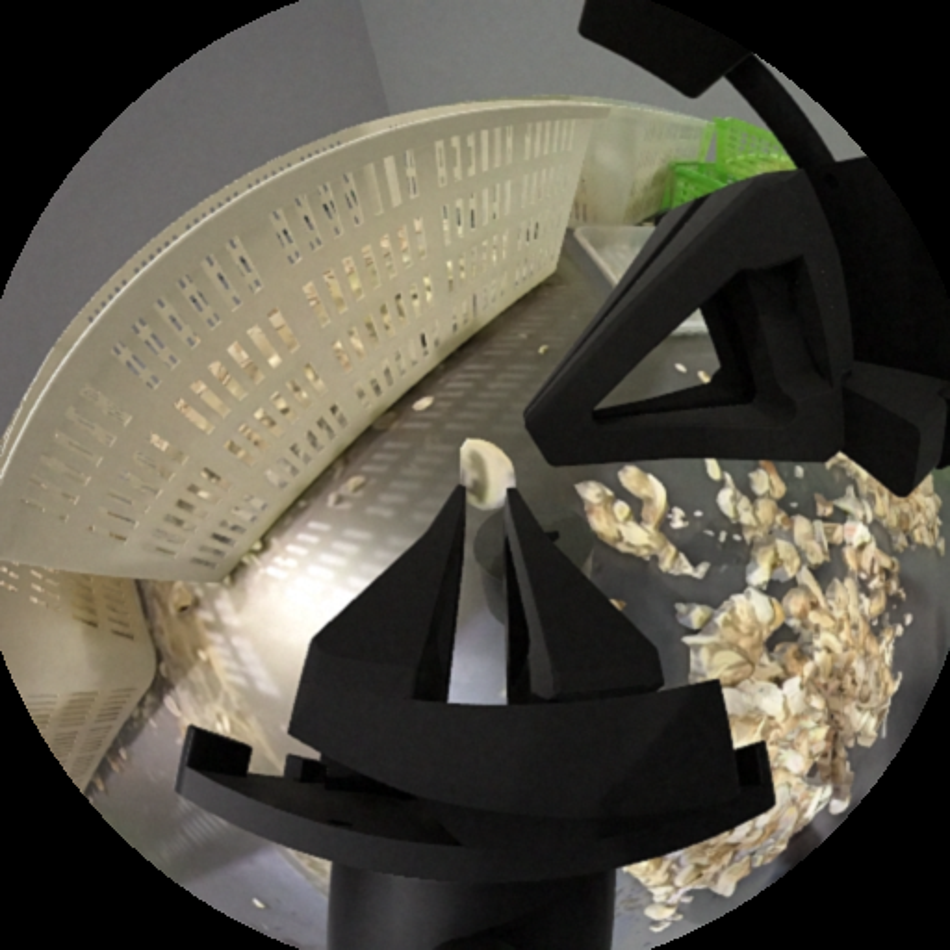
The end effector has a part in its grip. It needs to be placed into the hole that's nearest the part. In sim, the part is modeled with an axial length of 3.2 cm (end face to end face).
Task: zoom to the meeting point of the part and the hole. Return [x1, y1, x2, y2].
[400, 300, 650, 550]
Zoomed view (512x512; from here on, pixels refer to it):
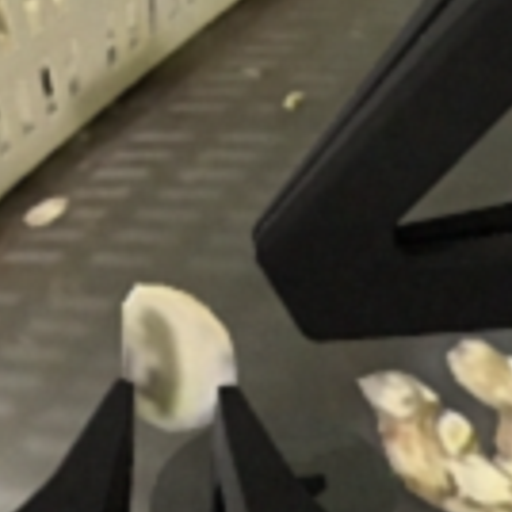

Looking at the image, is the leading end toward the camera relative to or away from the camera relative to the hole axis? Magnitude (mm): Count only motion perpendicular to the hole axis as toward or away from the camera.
toward, 6 mm

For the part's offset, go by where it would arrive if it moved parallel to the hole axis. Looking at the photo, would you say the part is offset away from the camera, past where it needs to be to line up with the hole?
No

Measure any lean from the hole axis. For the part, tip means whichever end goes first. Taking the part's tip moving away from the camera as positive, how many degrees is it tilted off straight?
10.5°
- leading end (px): (187,427)
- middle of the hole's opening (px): (272,490)
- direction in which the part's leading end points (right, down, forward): [0.14, 0.70, 0.70]
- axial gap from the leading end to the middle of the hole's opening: 23 mm
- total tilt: 10.6°
